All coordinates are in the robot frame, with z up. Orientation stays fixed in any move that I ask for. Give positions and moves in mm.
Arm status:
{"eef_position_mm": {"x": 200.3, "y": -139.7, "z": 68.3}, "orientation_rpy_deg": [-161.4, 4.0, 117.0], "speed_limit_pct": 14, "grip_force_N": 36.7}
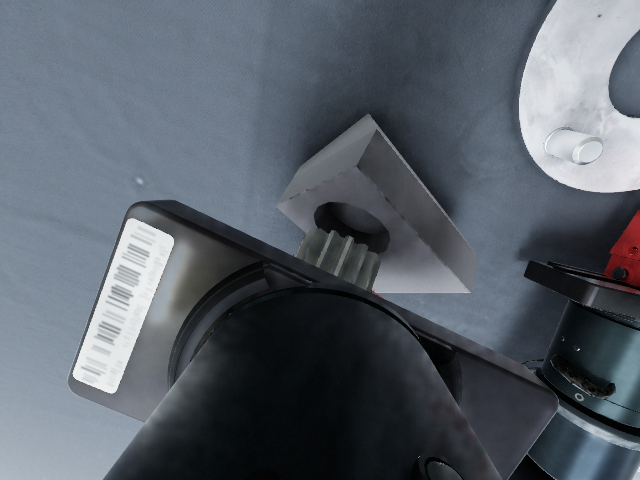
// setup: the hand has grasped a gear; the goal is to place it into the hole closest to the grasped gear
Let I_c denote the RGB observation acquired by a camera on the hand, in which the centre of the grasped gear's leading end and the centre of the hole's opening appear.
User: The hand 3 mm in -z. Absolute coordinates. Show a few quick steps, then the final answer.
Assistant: Now at {"x": 200.3, "y": -139.7, "z": 68.3}
Move by {"x": 0.0, "y": 0.0, "z": -3.0}
x: 200.3 + 0.0 = 200.3
y: -139.7 + 0.0 = -139.7
z: 68.3 - 3.0 = 65.3
Answer: {"x": 200.3, "y": -139.7, "z": 65.3}

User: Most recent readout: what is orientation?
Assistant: [-161.4, 4.0, 117.0]
